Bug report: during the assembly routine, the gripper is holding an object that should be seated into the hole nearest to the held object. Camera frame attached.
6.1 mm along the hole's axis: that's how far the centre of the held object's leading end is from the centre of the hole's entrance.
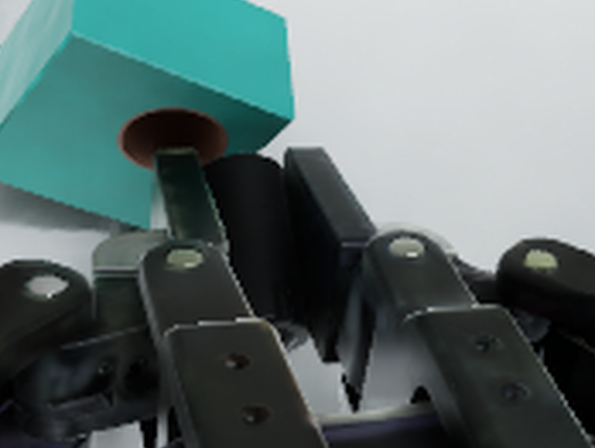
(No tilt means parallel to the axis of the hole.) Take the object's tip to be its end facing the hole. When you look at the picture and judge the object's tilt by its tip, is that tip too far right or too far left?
The tip is too far left.

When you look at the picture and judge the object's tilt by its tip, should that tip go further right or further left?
The tip should go further right.

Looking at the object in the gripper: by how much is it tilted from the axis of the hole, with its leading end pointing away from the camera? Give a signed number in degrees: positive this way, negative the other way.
-4.7

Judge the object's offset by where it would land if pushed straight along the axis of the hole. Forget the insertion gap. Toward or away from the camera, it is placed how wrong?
Too far away from the camera

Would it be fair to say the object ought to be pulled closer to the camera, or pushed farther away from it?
pulled
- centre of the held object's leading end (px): (237, 175)
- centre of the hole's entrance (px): (172, 141)
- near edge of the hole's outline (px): (170, 109)
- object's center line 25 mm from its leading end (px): (253, 303)
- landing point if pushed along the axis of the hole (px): (236, 148)
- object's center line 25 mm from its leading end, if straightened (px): (241, 298)
